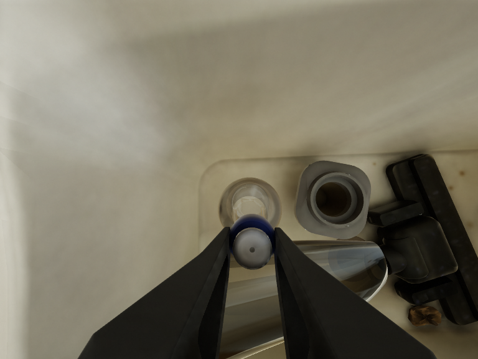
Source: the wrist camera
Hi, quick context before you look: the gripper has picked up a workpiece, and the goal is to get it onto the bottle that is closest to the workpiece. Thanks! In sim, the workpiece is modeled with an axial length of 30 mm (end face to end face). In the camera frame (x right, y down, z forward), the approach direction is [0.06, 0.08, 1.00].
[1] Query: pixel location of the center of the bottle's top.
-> [248, 215]
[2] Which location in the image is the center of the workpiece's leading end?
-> [252, 235]
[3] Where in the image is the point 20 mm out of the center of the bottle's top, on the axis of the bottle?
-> [248, 219]
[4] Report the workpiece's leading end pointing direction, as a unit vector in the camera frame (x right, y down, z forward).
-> [0.07, 0.07, 1.00]
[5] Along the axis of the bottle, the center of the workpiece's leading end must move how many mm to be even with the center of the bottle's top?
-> Can't tell exactly when looking along the axis: about 0 to 11 mm. A side view would settle it.
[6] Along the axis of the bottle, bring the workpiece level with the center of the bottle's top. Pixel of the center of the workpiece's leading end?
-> [252, 234]
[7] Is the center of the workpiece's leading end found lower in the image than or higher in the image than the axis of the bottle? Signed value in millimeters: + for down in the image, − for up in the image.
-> 11.6
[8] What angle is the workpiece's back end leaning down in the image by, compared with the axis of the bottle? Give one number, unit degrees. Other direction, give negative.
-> 0
